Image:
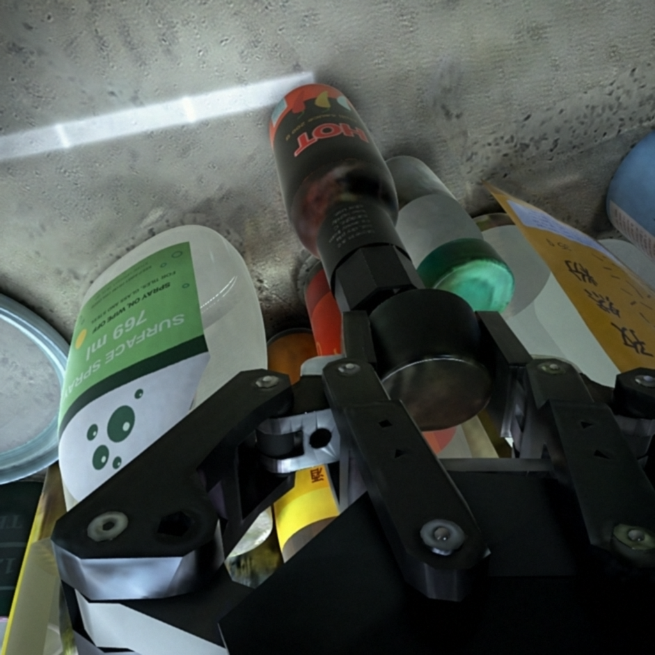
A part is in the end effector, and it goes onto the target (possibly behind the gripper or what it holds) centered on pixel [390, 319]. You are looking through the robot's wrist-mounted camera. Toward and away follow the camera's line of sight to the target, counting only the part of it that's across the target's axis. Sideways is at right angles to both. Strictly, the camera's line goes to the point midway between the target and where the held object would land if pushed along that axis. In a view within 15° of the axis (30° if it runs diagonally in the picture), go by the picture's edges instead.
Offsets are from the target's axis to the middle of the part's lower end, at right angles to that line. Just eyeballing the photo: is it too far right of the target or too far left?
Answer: It's too far right.
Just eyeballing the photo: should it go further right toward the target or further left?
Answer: It should go further left.
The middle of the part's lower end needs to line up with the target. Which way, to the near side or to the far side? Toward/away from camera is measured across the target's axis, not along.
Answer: far side
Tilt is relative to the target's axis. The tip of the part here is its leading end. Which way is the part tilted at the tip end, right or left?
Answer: Right
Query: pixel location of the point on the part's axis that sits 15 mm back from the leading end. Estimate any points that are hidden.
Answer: (426, 368)
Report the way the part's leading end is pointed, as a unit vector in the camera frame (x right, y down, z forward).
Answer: [-0.03, -0.70, 0.72]
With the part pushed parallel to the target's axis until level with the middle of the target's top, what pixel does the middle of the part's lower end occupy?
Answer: (408, 308)
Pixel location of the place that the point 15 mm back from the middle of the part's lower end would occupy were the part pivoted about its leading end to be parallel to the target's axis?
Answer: (435, 365)
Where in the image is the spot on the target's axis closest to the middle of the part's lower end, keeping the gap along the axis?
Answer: (400, 342)
